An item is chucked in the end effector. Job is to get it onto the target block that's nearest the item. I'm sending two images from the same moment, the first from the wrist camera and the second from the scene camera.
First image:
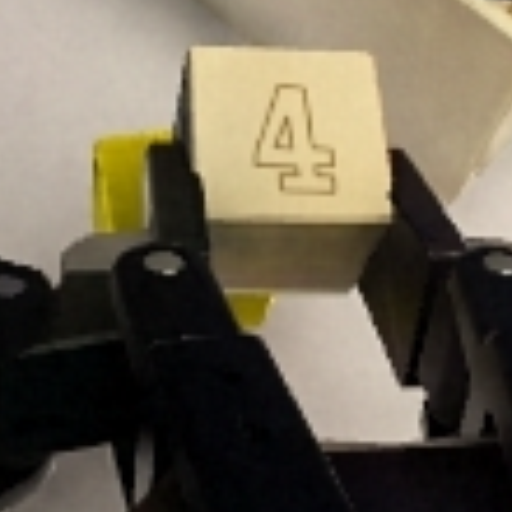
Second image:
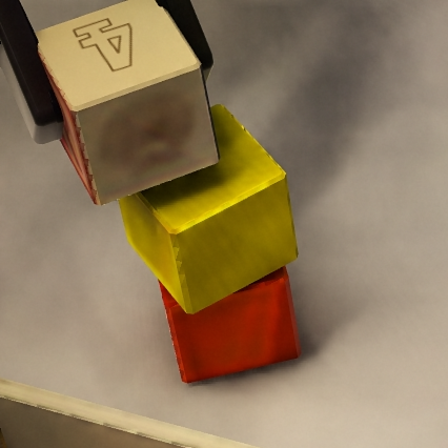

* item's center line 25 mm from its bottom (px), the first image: [285, 141]
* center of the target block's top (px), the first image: [190, 199]
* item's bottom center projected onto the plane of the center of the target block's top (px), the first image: [254, 231]
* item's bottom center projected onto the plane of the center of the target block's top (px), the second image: [141, 165]
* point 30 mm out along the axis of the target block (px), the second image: [176, 65]
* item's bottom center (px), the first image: [259, 215]
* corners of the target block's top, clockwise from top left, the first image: [92, 135], [254, 117], [292, 266], [118, 288]
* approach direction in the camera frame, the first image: [-0.03, 0.57, 0.82]
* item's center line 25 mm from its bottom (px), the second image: [117, 61]
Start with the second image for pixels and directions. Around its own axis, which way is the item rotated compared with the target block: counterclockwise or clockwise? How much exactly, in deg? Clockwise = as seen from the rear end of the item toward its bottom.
clockwise, 9°
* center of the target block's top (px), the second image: [196, 165]
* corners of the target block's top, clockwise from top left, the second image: [105, 156], [220, 99], [289, 174], [171, 234]
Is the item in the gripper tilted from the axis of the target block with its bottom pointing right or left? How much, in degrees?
0°
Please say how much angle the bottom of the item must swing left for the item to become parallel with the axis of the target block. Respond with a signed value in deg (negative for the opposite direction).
0
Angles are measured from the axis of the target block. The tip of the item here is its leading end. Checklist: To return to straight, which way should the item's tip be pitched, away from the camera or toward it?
The tip should be pitched 2° away from the camera.
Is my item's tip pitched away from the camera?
No.
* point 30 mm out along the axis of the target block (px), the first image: [210, 102]
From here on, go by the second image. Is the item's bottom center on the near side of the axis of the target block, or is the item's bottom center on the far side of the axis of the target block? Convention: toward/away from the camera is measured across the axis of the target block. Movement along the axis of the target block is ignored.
far side
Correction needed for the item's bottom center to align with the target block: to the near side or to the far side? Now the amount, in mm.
near side, 3.6 mm
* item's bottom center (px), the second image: [137, 147]
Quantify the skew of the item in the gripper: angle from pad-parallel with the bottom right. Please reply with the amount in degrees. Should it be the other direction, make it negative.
0
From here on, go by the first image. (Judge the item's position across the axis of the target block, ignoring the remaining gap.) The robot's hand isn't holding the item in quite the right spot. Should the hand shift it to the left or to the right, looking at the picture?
It should shift it to the left.
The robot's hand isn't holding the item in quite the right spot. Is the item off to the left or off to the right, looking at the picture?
It's off to the right.
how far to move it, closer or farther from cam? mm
farther, 2.9 mm
